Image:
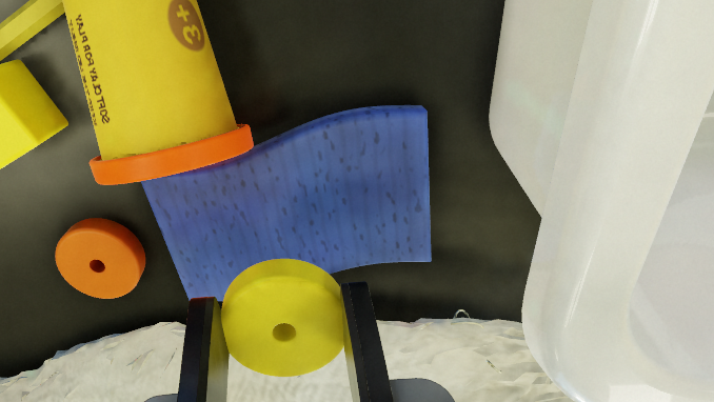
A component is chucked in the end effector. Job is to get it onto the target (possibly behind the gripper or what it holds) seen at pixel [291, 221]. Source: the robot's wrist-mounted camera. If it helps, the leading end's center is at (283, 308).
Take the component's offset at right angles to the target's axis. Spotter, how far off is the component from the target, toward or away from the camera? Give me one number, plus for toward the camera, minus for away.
-3 mm
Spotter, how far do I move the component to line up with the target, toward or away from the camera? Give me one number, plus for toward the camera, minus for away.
+3 mm
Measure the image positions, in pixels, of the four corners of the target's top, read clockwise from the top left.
(129, 176), (425, 98), (438, 261), (193, 311)
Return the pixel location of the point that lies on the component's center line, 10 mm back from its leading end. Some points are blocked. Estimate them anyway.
(284, 330)
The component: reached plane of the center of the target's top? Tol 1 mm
No
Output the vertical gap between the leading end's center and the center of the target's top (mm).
51
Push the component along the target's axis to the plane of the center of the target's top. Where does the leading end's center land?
(284, 227)
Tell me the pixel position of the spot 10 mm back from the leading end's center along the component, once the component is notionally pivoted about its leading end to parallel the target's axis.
(283, 331)
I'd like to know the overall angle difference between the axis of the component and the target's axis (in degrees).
1
